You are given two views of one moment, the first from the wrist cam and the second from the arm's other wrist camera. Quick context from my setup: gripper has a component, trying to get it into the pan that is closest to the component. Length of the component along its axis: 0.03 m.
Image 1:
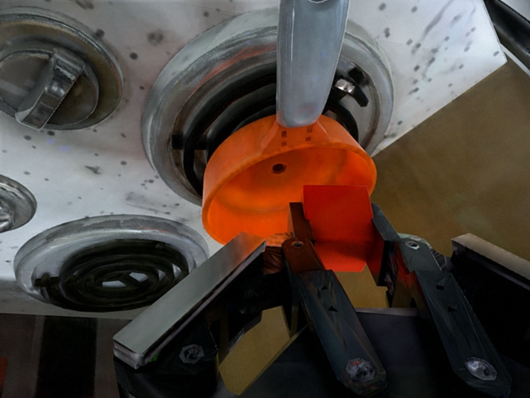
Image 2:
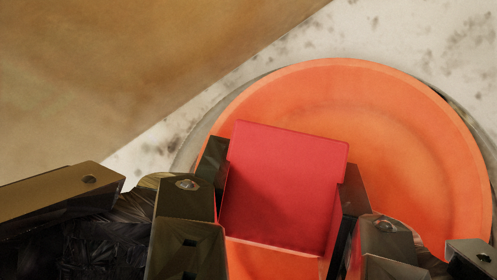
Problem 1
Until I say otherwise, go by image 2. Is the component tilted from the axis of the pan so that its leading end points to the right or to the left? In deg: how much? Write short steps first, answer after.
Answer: Leading end at [270, 198]
20 mm back along its center line: [277, 190]
If it were straight, that would be at [259, 186]
The difference has a component of 17.6 px to the right
At about 3.79 px/mm, that's 17.6 / 3.79 = 4.6 mm
Its tail end leans asin(4.6 / 20) = 13° that way, so its leading end points to the left
Answer: left, 13°

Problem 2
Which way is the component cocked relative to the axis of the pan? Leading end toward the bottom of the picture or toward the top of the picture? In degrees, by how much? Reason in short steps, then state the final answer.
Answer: Leading end at [270, 198]
20 mm back along its center line: [277, 190]
If it were straight, that would be at [259, 186]
The difference has a component of 4.9 px toward the bottom of the picture
At about 3.78 px/mm, that's 4.9 / 3.78 = 1.3 mm
Its tail end leans asin(1.3 / 20) = 4° that way, so its leading end points toward the top of the picture
Answer: up, 4°

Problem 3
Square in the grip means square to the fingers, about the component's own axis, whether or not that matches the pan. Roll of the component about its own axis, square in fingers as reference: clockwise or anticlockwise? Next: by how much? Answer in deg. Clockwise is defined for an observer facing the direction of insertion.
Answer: 0°

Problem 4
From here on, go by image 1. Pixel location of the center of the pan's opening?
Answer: [291, 205]

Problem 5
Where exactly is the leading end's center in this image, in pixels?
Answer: [329, 202]

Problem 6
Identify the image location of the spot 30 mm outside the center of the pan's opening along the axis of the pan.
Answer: [309, 258]

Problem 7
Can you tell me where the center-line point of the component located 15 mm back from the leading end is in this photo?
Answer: [333, 229]

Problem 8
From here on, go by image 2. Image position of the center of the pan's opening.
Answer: [333, 196]

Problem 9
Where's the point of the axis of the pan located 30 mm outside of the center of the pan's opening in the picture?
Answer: [328, 176]

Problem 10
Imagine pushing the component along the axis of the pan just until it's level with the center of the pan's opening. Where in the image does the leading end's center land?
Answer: [273, 201]

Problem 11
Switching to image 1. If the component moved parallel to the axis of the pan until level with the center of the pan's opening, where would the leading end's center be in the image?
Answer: [326, 193]
